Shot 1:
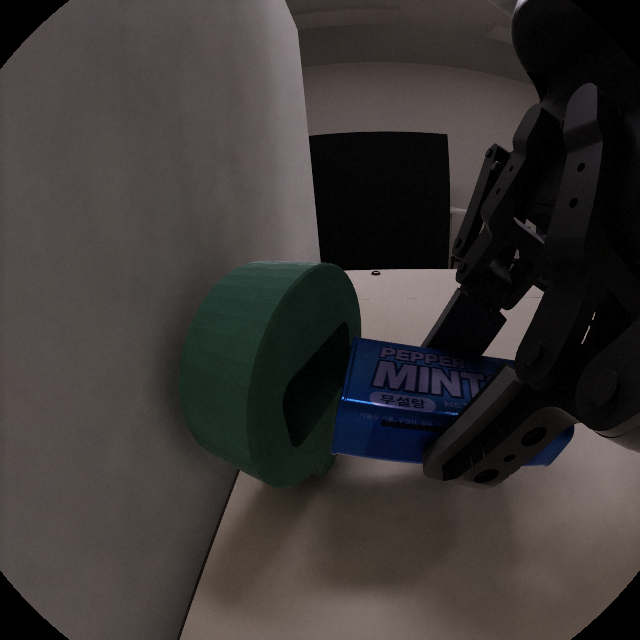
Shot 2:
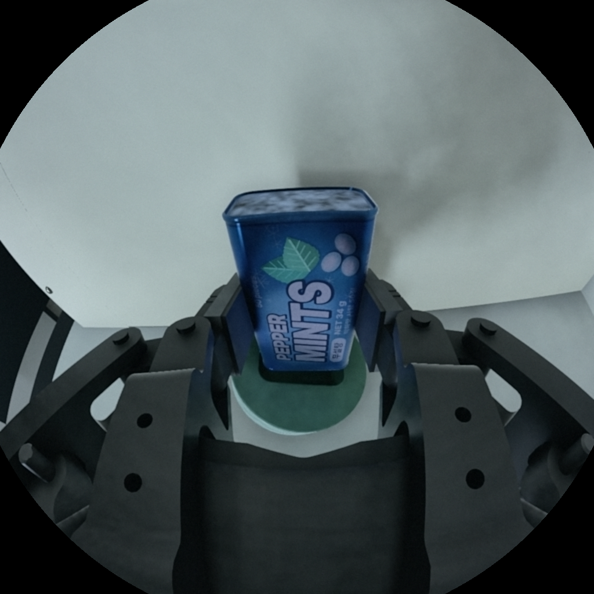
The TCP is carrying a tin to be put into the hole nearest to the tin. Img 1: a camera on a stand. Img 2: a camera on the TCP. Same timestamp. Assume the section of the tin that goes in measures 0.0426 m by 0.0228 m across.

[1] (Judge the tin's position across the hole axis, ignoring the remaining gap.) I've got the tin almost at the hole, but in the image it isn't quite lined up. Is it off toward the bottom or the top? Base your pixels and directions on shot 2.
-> top
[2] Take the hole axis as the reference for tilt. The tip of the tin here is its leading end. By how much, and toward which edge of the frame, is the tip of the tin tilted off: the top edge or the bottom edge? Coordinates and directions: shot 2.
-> 8.7° toward the bottom edge
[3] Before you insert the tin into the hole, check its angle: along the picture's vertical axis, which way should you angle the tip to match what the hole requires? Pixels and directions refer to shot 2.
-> Up
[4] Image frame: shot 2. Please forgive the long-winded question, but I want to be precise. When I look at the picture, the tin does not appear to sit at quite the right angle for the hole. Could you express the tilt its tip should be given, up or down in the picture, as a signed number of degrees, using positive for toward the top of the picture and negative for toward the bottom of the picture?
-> +8.7°
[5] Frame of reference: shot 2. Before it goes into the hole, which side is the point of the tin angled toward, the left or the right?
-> It's angled toward the right.
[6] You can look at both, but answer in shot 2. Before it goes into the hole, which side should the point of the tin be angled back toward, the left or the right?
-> It should be angled back toward the left.
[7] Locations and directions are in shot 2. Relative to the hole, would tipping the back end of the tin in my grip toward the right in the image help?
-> Yes
